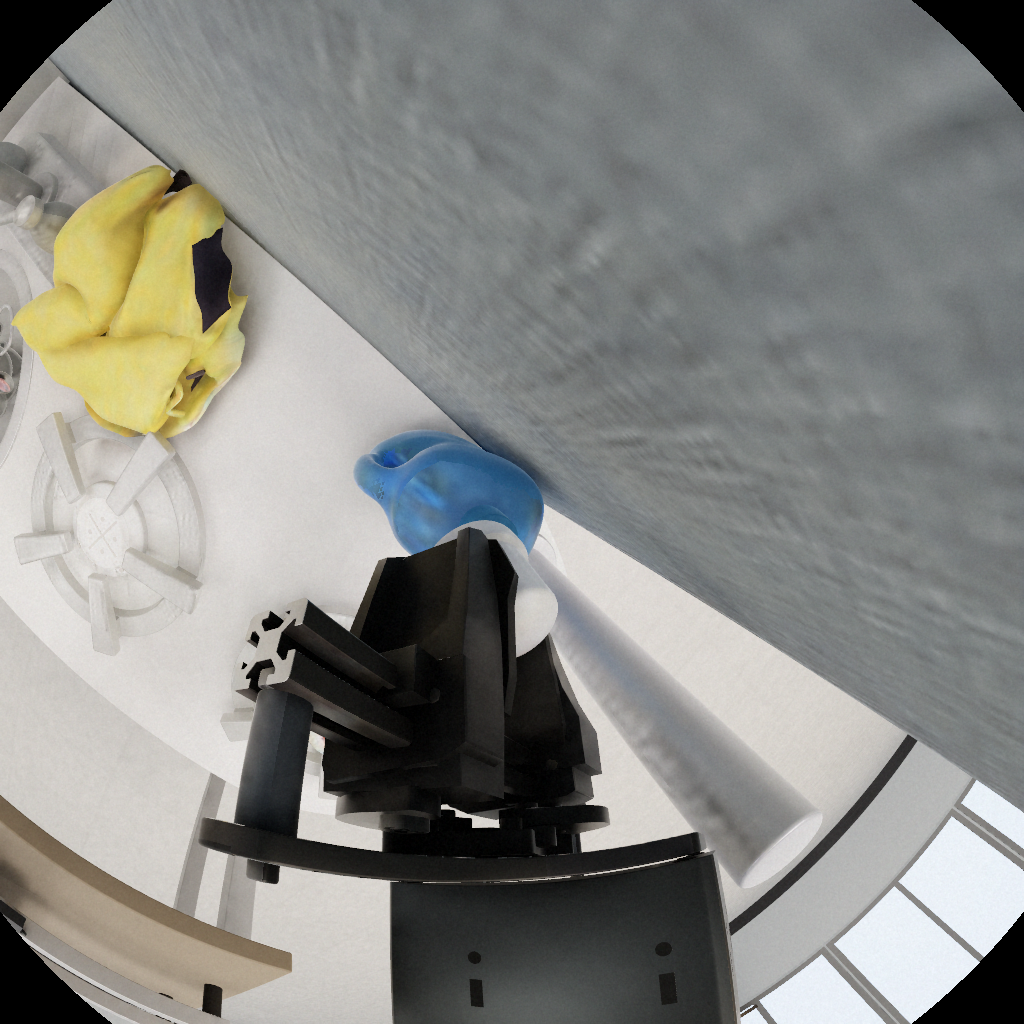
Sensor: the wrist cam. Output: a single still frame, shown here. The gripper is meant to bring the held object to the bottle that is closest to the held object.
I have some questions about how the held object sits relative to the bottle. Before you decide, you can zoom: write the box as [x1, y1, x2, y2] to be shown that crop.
[320, 460, 520, 660]
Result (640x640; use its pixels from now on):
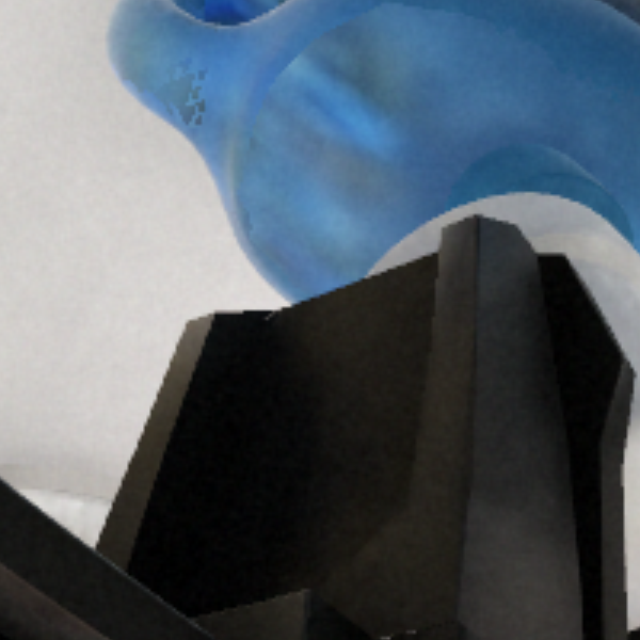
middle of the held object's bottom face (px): x=485, y=337
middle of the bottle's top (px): x=552, y=259
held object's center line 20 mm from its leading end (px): x=611, y=504
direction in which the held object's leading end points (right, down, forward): [-0.48, -0.46, 0.75]
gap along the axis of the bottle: 17.1 mm
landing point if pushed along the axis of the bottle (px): x=447, y=270

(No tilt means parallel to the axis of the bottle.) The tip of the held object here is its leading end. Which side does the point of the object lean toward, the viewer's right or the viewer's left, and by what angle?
The viewer's left, 13°

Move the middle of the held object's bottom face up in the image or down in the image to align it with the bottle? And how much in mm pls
up, 0.2 mm

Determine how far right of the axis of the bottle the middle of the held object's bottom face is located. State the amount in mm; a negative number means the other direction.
-9.4

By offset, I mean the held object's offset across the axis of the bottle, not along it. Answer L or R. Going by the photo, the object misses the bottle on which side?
L

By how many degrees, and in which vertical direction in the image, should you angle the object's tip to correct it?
16° down

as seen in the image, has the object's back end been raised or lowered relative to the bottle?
it's been lowered.
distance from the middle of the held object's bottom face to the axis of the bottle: 9.4 mm
